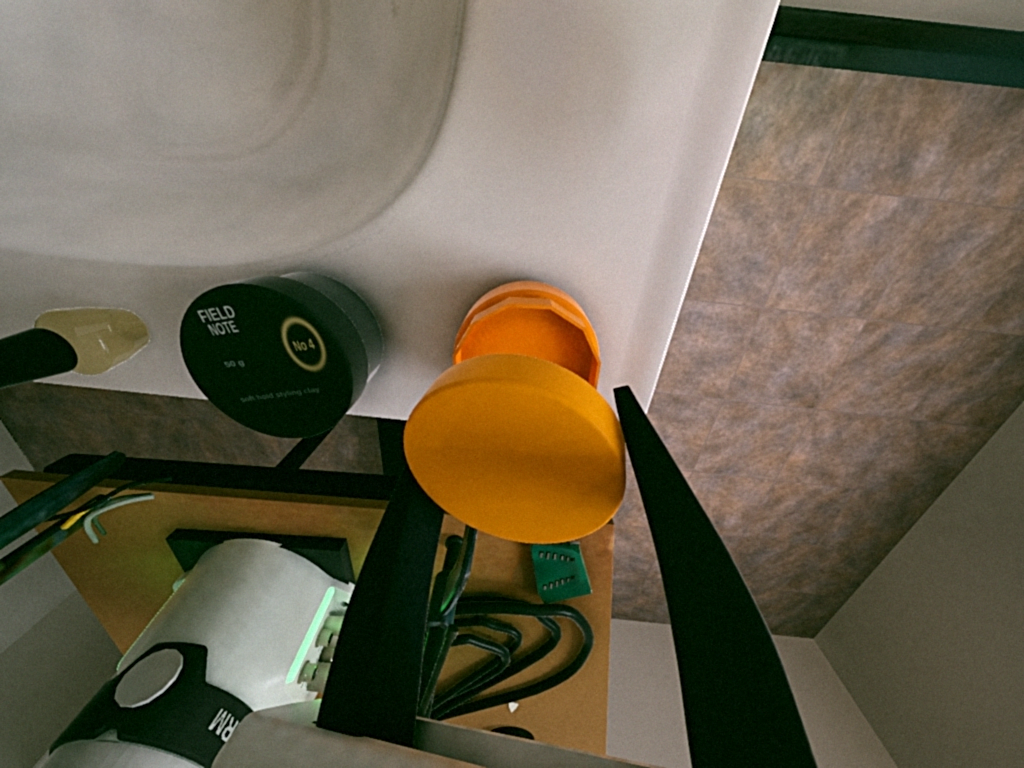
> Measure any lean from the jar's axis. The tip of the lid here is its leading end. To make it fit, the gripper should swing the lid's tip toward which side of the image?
Left
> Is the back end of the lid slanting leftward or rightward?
It slants leftward.
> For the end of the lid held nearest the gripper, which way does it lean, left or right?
left
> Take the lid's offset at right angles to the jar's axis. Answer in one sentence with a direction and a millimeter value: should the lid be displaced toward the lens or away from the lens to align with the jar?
It should be displaced 7.7 mm toward the lens.
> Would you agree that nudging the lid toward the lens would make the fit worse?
No
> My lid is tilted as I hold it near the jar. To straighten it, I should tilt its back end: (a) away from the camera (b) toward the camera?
b
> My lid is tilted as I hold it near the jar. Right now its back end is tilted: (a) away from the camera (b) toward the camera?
a
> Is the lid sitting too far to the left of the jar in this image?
Yes
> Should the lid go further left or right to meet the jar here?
right
